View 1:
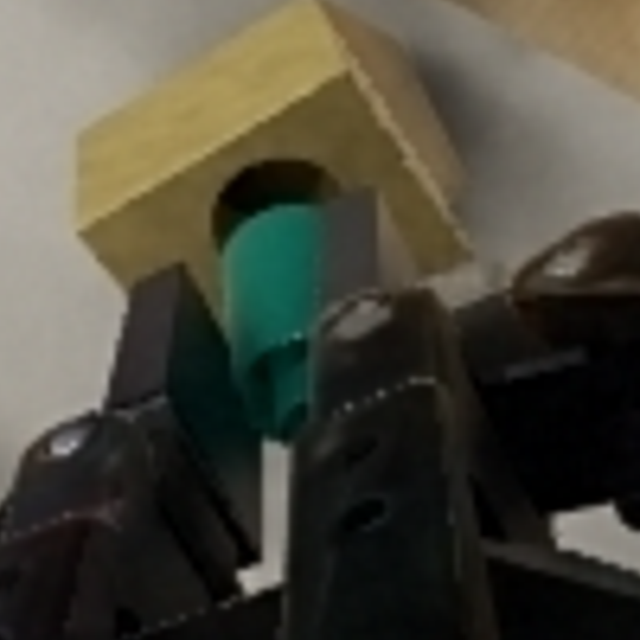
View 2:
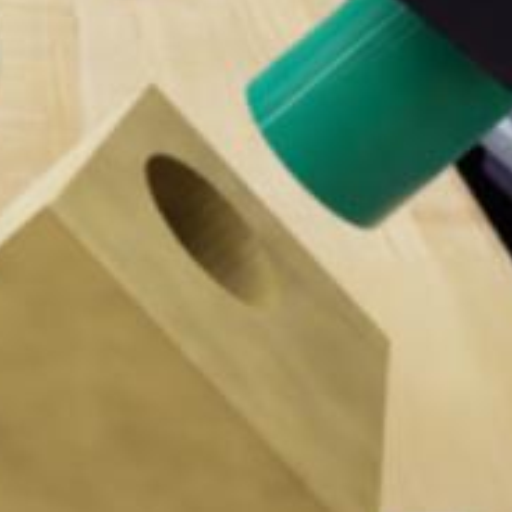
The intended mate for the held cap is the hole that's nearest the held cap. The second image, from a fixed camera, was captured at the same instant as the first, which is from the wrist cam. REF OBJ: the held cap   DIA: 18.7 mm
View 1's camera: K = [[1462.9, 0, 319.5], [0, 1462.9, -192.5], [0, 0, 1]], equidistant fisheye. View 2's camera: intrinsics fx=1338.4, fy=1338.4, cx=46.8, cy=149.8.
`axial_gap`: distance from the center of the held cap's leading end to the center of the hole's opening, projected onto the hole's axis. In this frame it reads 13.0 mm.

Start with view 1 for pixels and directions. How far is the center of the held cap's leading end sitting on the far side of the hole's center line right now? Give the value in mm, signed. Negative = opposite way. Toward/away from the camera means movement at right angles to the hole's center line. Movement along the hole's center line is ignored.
0

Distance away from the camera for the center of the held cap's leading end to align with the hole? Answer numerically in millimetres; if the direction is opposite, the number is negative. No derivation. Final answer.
0

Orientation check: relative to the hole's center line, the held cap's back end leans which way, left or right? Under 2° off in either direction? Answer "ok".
Left

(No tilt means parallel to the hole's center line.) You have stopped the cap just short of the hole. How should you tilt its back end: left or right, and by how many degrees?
Right, 4°
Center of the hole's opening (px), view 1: [280, 221]
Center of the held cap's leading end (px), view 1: [293, 267]
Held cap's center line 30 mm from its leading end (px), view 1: [309, 393]
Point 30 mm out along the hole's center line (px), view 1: [310, 330]
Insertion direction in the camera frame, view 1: [-0.14, -0.18, 0.97]
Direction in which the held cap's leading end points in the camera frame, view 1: [-0.08, -0.19, 0.98]
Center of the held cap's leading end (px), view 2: [313, 153]
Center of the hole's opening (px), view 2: [213, 229]
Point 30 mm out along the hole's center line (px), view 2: [450, 36]
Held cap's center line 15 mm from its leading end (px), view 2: [432, 52]
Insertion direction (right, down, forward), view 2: [-0.69, 0.62, 0.38]
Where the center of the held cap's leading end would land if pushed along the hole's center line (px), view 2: [215, 233]
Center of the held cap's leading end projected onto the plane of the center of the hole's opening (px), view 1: [281, 223]

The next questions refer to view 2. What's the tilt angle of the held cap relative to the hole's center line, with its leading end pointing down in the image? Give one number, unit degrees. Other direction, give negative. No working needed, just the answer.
1
